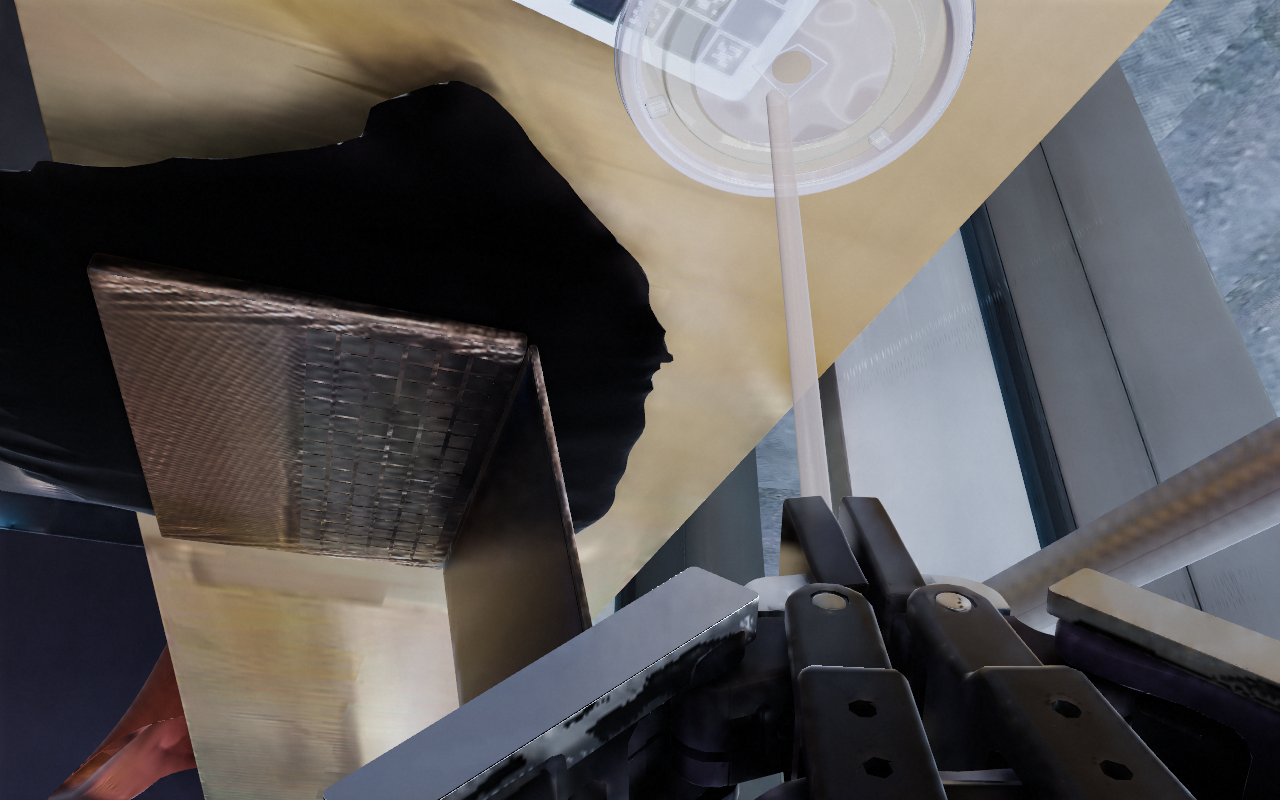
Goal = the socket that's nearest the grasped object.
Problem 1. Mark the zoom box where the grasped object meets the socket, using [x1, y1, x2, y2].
[670, 0, 890, 220]
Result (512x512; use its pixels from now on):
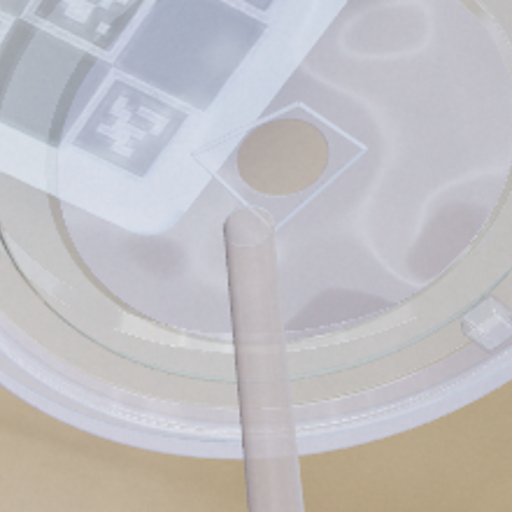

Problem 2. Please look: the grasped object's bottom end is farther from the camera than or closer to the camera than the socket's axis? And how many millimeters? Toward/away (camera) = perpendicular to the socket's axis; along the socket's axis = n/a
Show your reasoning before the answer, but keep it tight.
Leading end at (248, 226), socket at (273, 169)
Gap along the axis ≈ 15.1 mm
Pushed straight in, it lands at (238, 145)
Its miss has a component of 29.9 px closer to the camera
Scale that way ≈ 6.85 px/mm
Offset = 29.9 / 6.85 = 4.4 mm
Final answer: 4.4 mm closer

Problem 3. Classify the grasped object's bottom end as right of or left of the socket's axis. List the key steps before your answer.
Leading end at (248, 226), socket at (273, 169)
Gap along the axis ≈ 15.1 mm
Pushed straight in, it lands at (238, 145)
Its miss has a component of 31.8 px left
Scale that way ≈ 8.31 px/mm
Offset = 31.8 / 8.31 = 3.8 mm
Final answer: Left

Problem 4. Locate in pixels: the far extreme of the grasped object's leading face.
(250, 246)

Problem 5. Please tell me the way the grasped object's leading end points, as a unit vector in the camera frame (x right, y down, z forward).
[0.02, -0.84, 0.55]

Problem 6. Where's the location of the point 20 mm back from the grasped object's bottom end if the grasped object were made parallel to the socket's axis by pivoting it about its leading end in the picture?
(262, 340)
